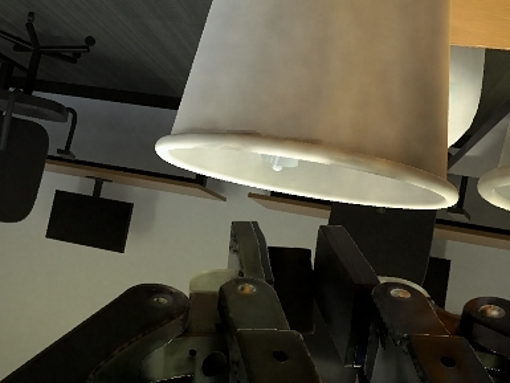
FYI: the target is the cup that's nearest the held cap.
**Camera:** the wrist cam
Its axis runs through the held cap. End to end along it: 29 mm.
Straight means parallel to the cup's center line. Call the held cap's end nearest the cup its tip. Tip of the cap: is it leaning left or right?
Left.
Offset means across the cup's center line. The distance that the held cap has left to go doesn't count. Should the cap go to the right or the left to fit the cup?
It should go to the right.
